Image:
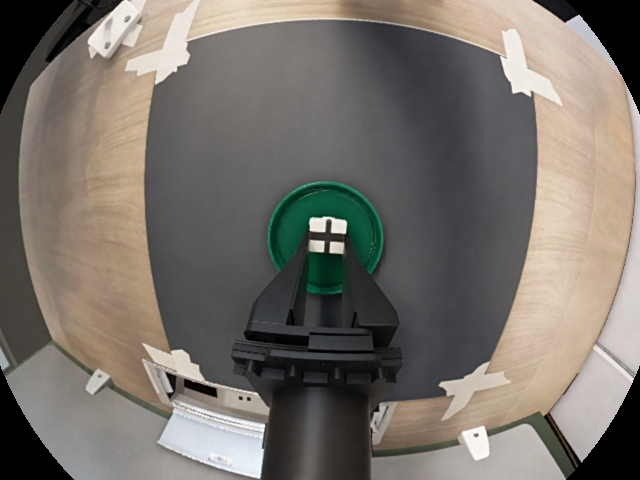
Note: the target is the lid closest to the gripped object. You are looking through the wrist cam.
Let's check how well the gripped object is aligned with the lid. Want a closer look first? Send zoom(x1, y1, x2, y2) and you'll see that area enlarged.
zoom(180, 120, 400, 340)
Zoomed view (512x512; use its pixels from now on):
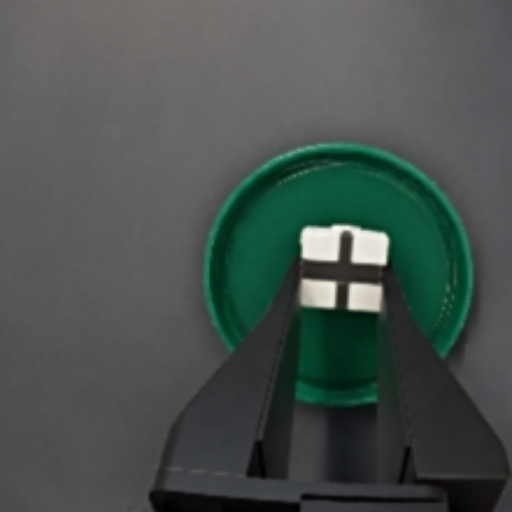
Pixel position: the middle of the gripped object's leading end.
(339, 263)
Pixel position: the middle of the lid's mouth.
(336, 282)
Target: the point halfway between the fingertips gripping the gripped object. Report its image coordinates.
(344, 273)
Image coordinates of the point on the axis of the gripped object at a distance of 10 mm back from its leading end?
(338, 270)
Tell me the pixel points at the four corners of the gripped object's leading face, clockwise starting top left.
(305, 226), (378, 231), (372, 300), (300, 295)
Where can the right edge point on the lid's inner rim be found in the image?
(466, 284)
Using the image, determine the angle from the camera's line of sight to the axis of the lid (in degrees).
13 degrees
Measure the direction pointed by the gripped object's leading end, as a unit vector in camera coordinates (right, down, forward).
[0.04, -0.22, 0.97]
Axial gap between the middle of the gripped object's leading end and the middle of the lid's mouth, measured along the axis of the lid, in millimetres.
Can't tell exactly from nearly end-on: probably 0 to 17 mm. A side view would settle it.
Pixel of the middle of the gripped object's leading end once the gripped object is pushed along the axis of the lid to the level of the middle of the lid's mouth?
(340, 259)
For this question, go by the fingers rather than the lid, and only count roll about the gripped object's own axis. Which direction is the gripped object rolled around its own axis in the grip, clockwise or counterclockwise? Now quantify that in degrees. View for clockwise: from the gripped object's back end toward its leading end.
clockwise, 2 degrees
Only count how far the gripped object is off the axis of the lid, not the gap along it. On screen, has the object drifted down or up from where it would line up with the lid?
Up
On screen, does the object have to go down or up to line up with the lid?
Down
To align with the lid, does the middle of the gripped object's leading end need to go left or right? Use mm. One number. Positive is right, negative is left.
-1.0
